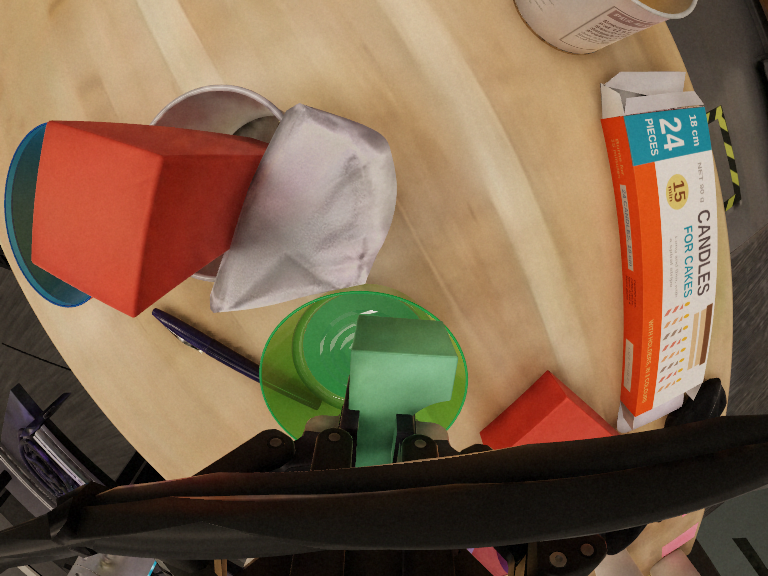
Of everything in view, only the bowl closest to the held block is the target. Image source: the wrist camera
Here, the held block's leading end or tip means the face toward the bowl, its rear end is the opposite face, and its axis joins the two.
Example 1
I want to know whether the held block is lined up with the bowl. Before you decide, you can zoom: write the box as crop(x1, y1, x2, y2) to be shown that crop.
crop(230, 120, 660, 550)
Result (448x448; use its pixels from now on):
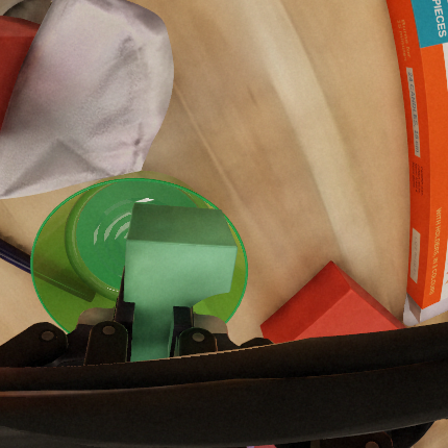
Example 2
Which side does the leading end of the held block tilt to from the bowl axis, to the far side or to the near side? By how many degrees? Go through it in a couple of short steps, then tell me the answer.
If it were straight, the held block would be seen about 36° from end-on
It's seen about 32° from end-on
Its rear end leans 36 - 32 = 4° to the near side, so its leading end points to the far side
Answer: 4 degrees to the far side
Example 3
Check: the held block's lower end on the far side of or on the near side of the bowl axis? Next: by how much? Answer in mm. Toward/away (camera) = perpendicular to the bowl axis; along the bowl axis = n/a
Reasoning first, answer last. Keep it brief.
Leading end at [170, 281], bowl at [138, 282]
Gap along the axis ≈ 25.0 mm
Pushed straight in, it lands at [169, 253]
Its miss has a component of 29.9 px to the near side
Scale that way ≈ 1.57 px/mm
Offset = 29.9 / 1.57 = 19.0 mm
Answer: 19.0 mm to the near side
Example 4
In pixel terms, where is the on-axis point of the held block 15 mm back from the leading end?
[171, 299]
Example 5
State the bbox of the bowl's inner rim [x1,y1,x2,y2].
[33, 180, 245, 356]
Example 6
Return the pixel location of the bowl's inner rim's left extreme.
[33, 276]
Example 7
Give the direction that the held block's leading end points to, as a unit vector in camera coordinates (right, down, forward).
[0.00, -0.27, 0.96]
